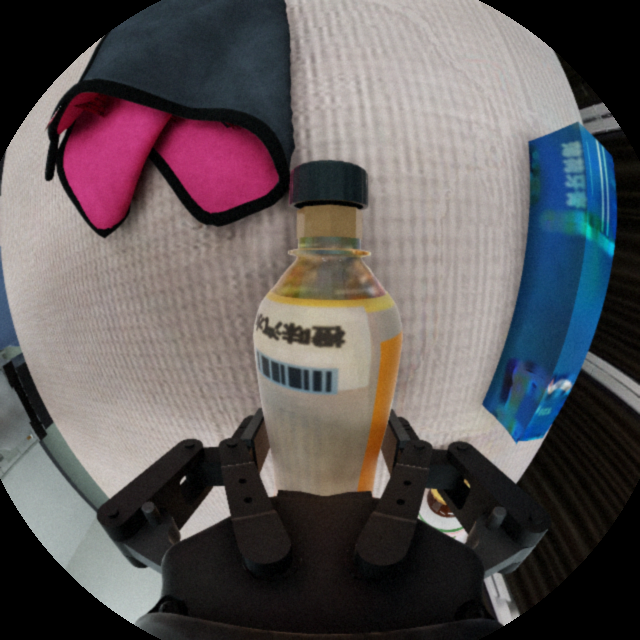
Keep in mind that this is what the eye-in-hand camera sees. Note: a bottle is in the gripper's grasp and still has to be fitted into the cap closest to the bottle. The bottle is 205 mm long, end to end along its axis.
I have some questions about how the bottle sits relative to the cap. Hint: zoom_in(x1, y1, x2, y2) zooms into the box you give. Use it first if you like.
zoom_in(210, 180, 440, 410)
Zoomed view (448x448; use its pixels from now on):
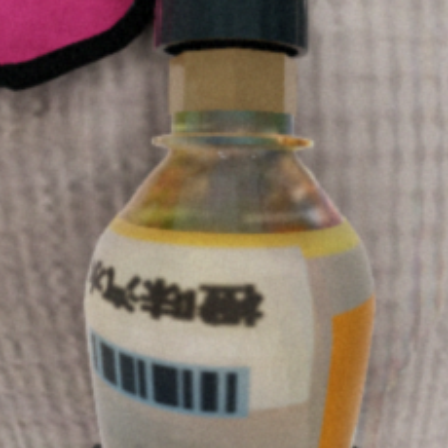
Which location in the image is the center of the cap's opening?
(231, 51)
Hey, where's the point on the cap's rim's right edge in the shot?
(298, 53)
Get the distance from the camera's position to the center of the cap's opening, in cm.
10.2 cm
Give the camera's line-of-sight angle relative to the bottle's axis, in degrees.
80°
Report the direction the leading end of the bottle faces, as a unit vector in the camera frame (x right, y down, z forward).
[0.01, -0.96, -0.26]
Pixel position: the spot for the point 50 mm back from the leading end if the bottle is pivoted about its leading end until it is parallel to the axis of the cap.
(228, 291)
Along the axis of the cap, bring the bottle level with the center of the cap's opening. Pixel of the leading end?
(233, 51)
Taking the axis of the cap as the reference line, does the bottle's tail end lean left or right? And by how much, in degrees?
0°
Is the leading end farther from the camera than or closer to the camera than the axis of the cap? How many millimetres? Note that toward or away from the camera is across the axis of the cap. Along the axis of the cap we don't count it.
Hard to tell from this view: somewhere between 8.0 mm closer and 4.0 mm farther. A closer look or another angle would help.
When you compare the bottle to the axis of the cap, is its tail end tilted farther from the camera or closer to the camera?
Closer
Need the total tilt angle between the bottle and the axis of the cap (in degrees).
2°
